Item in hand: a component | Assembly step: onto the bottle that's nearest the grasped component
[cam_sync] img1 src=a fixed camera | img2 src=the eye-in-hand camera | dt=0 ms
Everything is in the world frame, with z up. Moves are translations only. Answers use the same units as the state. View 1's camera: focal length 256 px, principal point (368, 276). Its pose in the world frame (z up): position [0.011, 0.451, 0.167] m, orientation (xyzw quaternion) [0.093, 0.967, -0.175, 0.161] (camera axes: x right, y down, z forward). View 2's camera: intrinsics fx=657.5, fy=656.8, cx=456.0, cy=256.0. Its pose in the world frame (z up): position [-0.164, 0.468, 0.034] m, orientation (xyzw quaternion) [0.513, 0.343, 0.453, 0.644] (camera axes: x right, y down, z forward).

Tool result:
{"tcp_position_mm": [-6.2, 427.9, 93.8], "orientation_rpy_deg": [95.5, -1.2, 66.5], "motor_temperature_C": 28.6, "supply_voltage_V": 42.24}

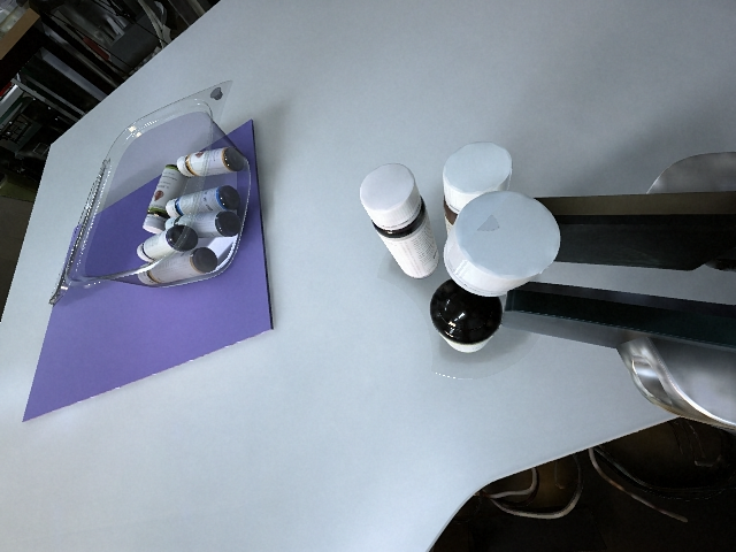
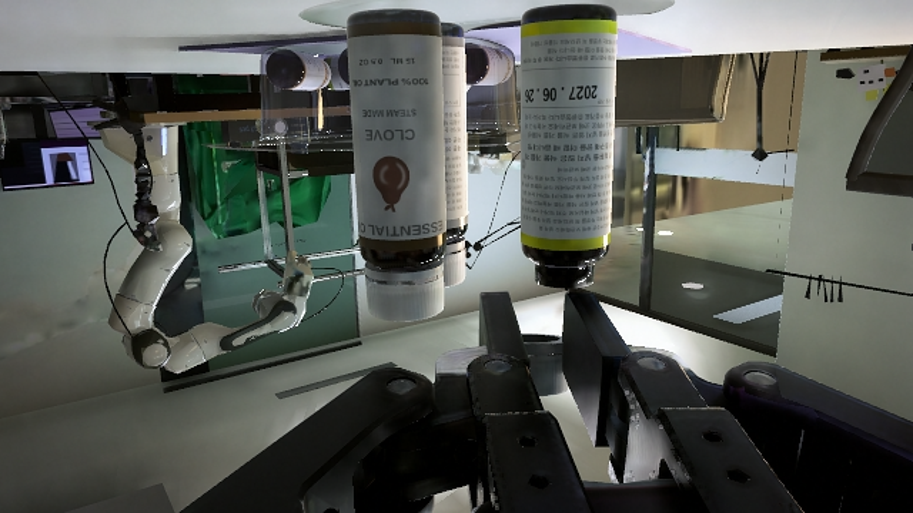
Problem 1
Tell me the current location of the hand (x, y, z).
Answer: [-6.2, 427.9, 93.8]
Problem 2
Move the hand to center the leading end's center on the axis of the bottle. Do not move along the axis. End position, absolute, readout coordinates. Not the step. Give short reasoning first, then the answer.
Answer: Now at [-6.2, 427.9, 93.8]
Move by [7.6, 7.6, 0.0]
x: -6.2 + 7.6 = 1.4
y: 427.9 + 7.6 = 435.5
z: 93.8 + 0.0 = 93.8
So: [1.4, 435.5, 93.8]
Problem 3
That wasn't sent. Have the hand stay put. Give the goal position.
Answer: [-6.2, 427.9, 93.8]
